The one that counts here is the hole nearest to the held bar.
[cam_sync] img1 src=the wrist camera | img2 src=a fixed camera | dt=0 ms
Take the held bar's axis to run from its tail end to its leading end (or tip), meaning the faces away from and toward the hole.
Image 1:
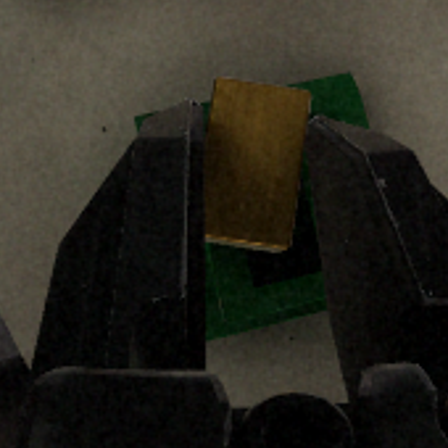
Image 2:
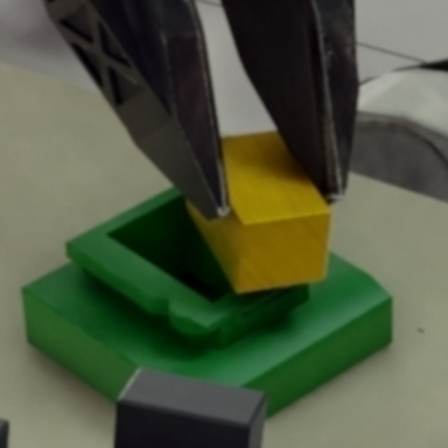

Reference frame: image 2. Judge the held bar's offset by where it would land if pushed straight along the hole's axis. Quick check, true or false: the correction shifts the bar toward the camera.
False
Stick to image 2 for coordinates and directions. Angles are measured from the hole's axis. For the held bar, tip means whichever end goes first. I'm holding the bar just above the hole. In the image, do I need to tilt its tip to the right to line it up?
Yes
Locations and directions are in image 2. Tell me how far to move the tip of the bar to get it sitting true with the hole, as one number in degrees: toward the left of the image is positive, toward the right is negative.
-6°
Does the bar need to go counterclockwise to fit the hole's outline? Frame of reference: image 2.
Yes
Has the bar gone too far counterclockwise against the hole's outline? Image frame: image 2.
No
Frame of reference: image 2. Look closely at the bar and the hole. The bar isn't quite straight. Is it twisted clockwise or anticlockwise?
clockwise
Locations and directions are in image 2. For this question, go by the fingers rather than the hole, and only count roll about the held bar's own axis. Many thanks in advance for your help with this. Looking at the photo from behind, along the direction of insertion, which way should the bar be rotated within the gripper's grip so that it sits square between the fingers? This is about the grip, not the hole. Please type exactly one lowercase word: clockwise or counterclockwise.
counterclockwise
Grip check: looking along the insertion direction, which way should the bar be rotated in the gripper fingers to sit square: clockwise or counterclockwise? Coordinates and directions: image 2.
Counterclockwise
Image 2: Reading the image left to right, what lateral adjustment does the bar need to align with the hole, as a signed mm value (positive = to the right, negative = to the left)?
-9.6 mm
